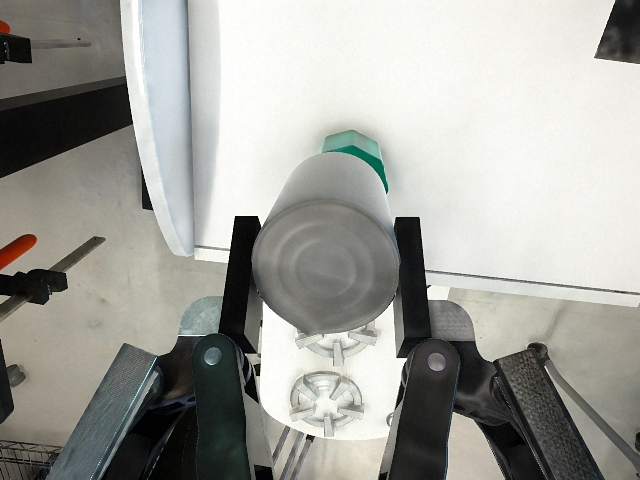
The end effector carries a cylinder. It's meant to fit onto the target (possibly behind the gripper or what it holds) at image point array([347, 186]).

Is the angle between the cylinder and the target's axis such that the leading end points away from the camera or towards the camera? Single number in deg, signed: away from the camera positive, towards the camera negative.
2

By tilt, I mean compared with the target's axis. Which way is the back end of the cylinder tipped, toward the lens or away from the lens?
Toward the lens

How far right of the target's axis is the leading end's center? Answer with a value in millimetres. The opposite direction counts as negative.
-5.5

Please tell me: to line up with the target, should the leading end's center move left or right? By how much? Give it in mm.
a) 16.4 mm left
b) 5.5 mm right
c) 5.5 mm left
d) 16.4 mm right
b

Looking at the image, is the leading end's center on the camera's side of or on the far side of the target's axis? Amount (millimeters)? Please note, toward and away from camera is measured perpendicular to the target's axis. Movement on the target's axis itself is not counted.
5.3 mm to the camera's side

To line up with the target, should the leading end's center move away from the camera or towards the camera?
Away

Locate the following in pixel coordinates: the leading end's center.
[334, 203]

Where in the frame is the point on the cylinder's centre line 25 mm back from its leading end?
[331, 225]

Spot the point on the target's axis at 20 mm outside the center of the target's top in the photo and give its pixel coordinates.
[347, 200]

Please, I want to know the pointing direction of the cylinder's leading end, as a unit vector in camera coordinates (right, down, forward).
[0.07, -0.39, 0.92]

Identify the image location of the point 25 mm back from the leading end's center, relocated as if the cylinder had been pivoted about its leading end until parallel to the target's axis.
[331, 226]

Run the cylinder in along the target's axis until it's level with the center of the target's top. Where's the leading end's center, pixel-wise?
[337, 175]
